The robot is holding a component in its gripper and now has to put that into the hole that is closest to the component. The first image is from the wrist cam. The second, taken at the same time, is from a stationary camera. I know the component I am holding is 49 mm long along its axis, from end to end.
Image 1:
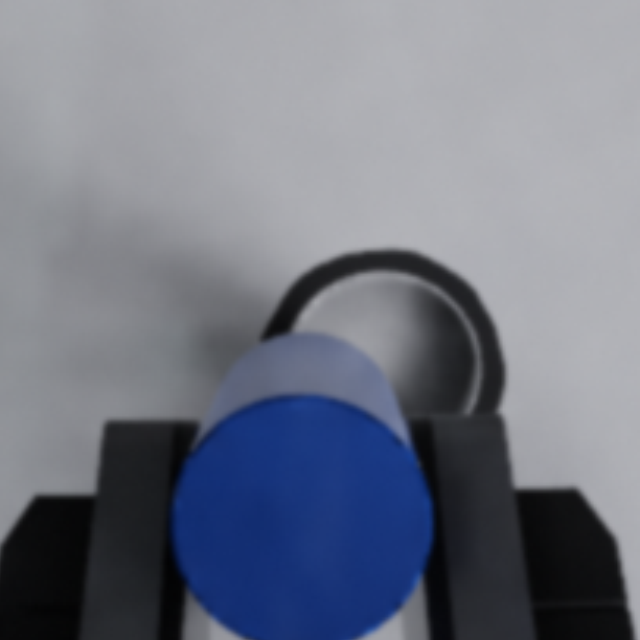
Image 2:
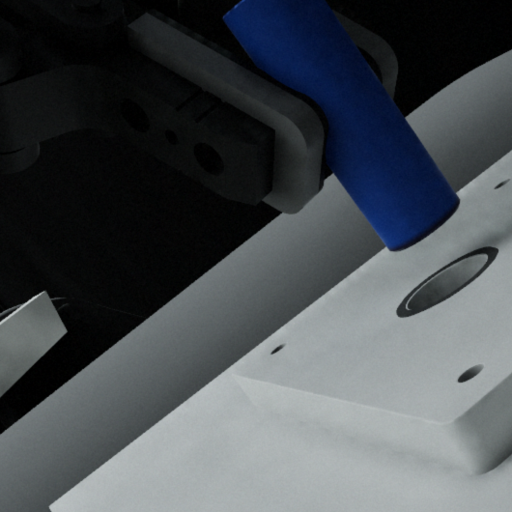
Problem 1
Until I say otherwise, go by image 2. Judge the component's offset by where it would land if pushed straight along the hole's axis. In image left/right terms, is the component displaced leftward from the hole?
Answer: No

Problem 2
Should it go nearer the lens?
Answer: Yes

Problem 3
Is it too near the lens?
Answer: No

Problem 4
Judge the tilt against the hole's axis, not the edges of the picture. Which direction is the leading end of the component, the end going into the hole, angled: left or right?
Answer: right
